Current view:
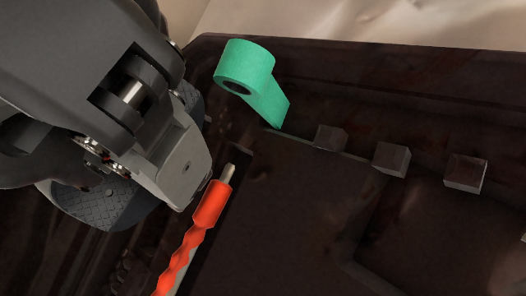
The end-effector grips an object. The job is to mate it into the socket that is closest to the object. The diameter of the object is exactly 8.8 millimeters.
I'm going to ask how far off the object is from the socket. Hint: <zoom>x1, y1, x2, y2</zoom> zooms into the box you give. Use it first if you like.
<zoom>160, 50, 340, 230</zoom>
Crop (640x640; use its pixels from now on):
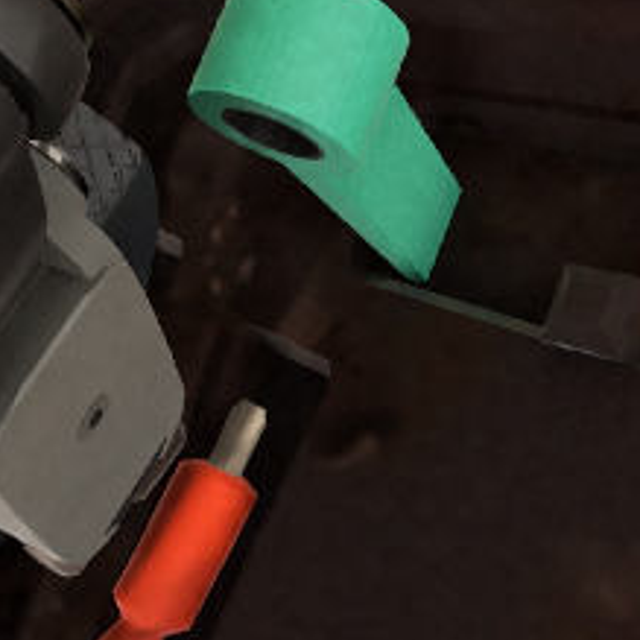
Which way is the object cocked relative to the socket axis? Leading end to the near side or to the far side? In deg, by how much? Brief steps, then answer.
If it were straight, the object would be seen about 89° from end-on
It's seen about 75° from end-on
Its tail end leans 89 - 75 = 14° to the near side, so its leading end points to the far side
So: 14° to the far side
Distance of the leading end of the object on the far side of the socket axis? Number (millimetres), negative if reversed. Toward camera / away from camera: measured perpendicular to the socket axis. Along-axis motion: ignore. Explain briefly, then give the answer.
Leading end at (158, 411), socket at (273, 135)
Gap along the axis ≈ 33.6 mm
Pushed straight in, it lands at (269, 139)
Its miss has a component of 5.9 px to the far side
Scale that way ≈ 2.27 px/mm
Offset = 5.9 / 2.27 = 2.6 mm
So: 2.6
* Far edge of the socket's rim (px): (268, 146)
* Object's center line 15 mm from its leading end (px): (75, 520)
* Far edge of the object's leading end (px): (152, 419)
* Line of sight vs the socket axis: 75°
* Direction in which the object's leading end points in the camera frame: [0.52, -0.76, 0.39]
